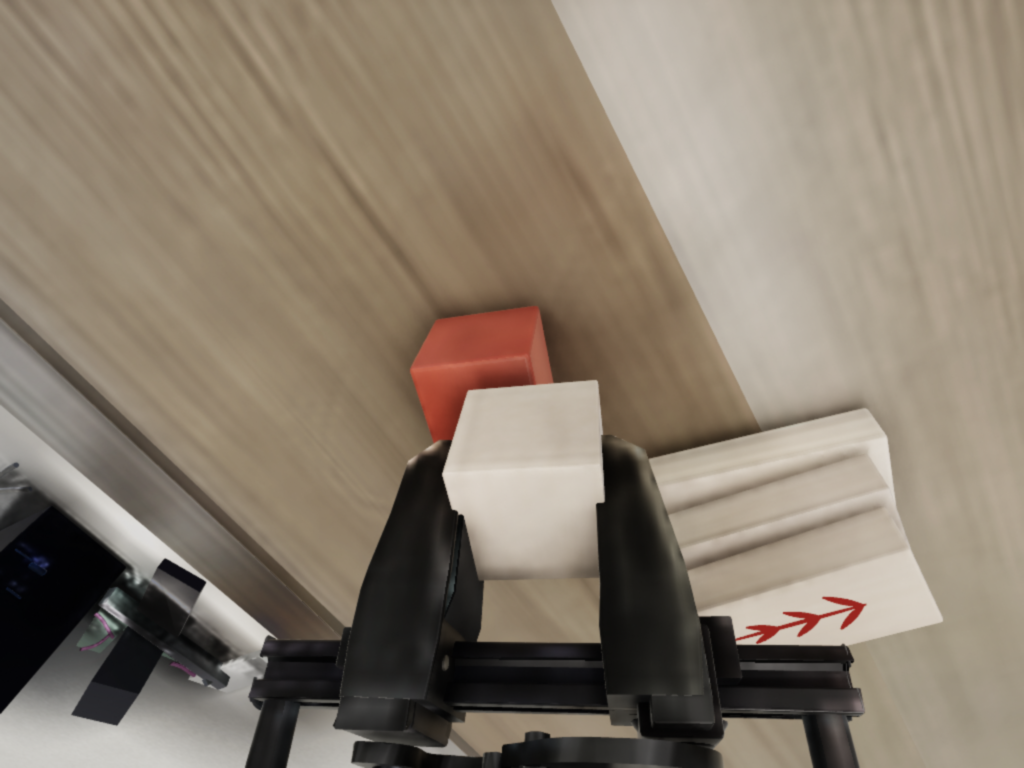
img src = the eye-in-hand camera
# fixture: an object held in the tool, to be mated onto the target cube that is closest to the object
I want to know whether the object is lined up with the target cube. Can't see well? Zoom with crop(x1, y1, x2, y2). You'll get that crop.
crop(350, 190, 850, 690)
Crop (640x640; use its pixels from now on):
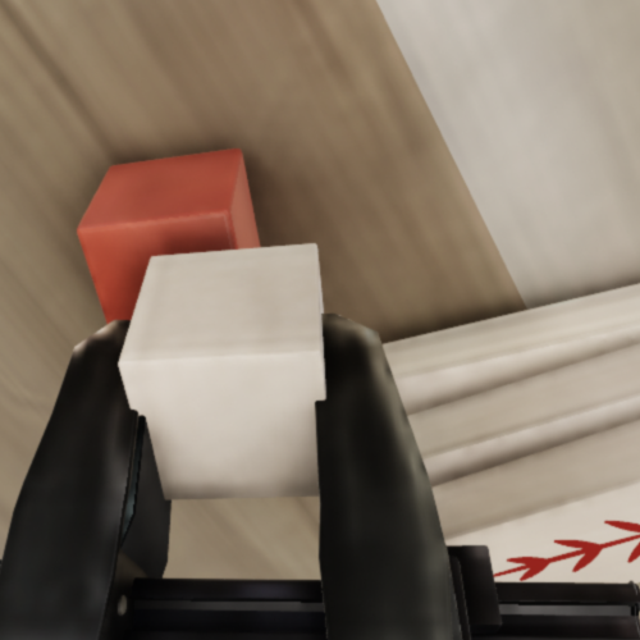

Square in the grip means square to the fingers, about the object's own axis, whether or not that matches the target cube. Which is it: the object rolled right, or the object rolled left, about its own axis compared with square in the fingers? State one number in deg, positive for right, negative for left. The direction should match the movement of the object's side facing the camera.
-1

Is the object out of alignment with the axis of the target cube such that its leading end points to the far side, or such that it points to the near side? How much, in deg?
0 degrees

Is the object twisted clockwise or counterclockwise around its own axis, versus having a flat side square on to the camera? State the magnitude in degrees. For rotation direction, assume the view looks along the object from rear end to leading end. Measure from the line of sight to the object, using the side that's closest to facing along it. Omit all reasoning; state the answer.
12 degrees counterclockwise

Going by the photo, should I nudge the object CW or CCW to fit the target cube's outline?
Nudge it 3° CCW.

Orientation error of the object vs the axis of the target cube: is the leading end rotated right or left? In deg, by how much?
1 degree left

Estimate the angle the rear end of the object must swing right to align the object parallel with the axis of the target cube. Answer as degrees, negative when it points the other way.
-1

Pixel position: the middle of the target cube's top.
(167, 285)

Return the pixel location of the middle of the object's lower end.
(243, 316)

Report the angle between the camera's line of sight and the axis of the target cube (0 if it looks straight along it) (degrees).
36

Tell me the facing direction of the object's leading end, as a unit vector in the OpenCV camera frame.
[0.10, -0.52, 0.85]

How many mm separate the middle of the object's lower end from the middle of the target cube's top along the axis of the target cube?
7.6 mm

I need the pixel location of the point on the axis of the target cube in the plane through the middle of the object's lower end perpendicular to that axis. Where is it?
(160, 309)
